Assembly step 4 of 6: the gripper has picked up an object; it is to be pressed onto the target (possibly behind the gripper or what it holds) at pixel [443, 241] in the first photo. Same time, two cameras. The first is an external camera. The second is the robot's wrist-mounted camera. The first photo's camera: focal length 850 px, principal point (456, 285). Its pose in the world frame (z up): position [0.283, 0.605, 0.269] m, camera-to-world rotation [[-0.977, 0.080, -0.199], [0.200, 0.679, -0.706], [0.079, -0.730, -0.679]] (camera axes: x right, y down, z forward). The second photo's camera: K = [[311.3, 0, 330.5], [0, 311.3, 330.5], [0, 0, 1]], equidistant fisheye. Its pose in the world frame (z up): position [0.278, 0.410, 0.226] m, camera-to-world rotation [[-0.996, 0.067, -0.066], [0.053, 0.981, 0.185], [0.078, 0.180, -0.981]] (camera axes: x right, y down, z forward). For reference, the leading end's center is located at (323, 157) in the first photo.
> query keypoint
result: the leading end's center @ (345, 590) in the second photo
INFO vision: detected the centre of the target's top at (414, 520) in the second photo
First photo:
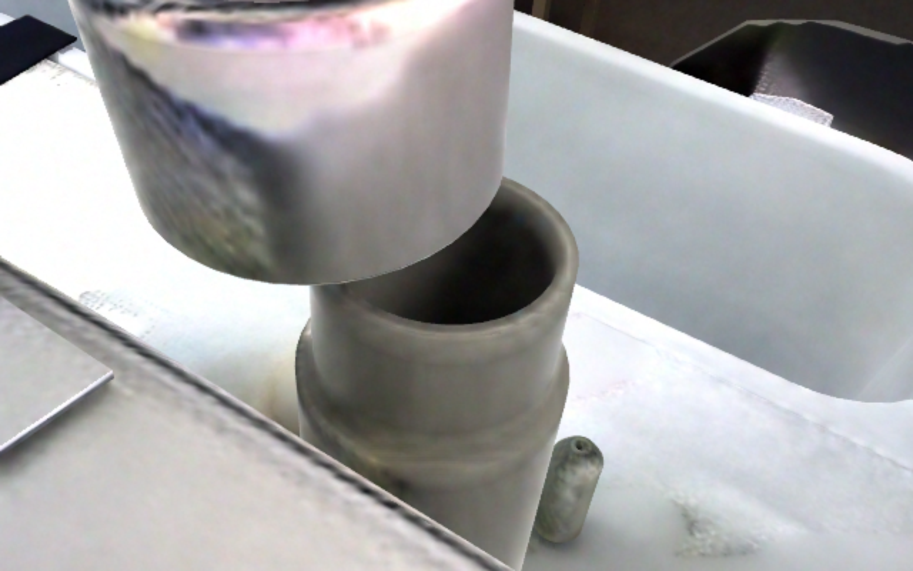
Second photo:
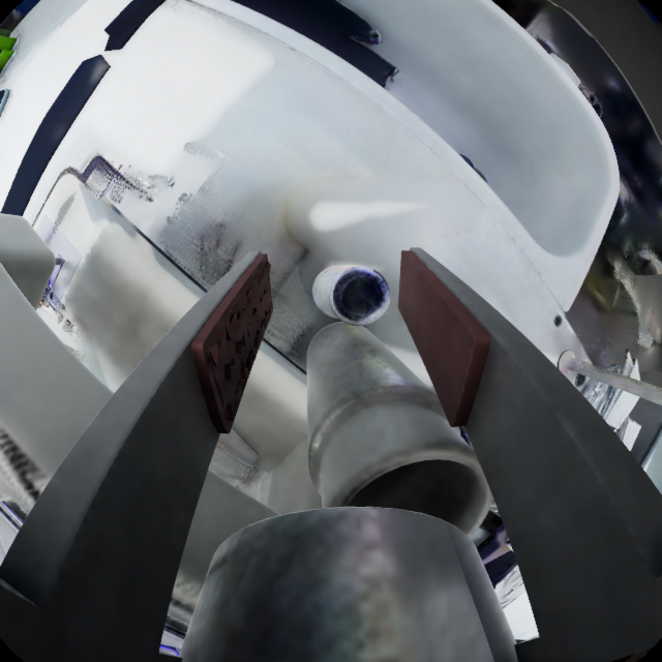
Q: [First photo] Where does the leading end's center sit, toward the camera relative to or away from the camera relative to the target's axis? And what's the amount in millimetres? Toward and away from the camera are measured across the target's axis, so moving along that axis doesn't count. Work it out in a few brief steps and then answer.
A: The first photo: leading end at (323, 157), target at (443, 241)
The second photo: leading end at (345, 590), target at (414, 520)
Let g be the gap along the axis, d the offset away from the first photo's camera, and s the offset to the right in the first photo
s ≈ -22.8 mm
In the first photo it looks 12.8 mm out along the axis: 0.77 g + 0.64 d + 0.06 s = 12.8
In the second photo it looks 10.9 mm out along the axis: 0.76 g - 0.56 d + 0.32 s = 10.9
Solving: g = 21.3 mm, d = -3.5 mm
Answer: 3.5 mm toward
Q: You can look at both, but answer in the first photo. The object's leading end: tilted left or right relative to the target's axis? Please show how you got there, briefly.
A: Leading end at (323, 157)
20 mm back along its center line: (310, 55)
If it were straight, that would be at (320, 52)
The difference has a component of 9.4 px left
At about 6.36 px/mm, that's 9.4 / 6.36 = 1.5 mm
Its rear end leans asin(1.5 / 20) = 4° that way, so its leading end points right
Answer: Right
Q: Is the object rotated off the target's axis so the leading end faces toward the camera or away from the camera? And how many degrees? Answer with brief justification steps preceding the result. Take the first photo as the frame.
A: If it were straight, the object would be seen about 55° from end-on
It's seen about 53° from end-on
Its rear end leans 55 - 53 = 2° toward the camera, so its leading end points away from the camera
Answer: 2° away
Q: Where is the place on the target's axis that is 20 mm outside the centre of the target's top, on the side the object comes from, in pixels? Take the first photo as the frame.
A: (451, 157)
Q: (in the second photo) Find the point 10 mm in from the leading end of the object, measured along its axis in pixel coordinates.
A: (347, 625)
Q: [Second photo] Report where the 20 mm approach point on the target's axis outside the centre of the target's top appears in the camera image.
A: (436, 570)
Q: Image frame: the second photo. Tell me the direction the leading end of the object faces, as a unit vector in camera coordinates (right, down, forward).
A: [0.00, -0.22, 0.97]
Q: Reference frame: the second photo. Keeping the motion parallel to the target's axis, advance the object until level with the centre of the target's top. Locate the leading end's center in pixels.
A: (337, 531)
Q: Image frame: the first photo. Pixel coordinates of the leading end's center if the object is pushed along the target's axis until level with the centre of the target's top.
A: (326, 249)
